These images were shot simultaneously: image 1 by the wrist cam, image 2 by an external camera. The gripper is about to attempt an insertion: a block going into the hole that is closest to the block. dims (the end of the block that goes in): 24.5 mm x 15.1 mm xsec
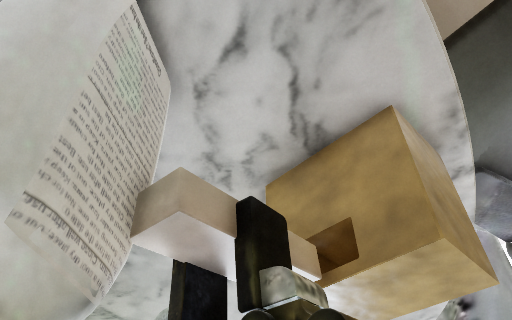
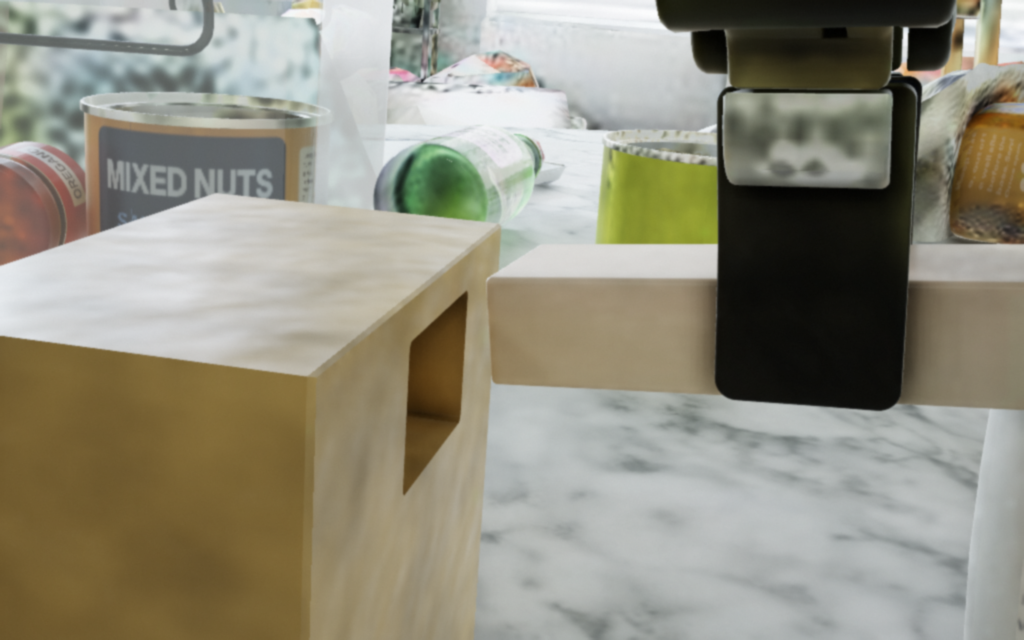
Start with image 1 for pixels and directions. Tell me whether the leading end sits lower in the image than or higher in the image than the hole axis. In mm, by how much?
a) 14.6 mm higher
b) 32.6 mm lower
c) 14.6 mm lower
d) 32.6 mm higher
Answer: c
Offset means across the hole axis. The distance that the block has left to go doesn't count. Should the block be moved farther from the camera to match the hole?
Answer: No
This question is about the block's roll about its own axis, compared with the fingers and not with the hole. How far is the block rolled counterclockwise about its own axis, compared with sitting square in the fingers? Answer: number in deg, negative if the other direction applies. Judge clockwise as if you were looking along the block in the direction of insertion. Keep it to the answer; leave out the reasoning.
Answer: 1
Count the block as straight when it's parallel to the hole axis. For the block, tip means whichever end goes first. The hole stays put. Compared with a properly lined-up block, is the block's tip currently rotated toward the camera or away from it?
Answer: The tip is rotated 10° away from the camera.
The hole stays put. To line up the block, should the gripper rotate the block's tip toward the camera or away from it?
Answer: Rotate the tip 10° toward the camera.
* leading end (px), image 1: (295, 271)
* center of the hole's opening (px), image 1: (326, 249)
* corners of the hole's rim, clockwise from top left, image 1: (298, 242), (350, 216), (359, 257), (302, 282)
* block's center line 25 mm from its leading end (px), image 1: (258, 254)
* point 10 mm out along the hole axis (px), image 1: (311, 240)
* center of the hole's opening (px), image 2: (437, 385)
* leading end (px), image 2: (515, 310)
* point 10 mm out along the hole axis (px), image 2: (510, 395)
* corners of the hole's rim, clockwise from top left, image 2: (409, 342), (468, 288), (460, 421), (402, 498)
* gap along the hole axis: 7.6 mm
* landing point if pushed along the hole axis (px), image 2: (463, 304)
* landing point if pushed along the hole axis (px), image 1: (306, 277)
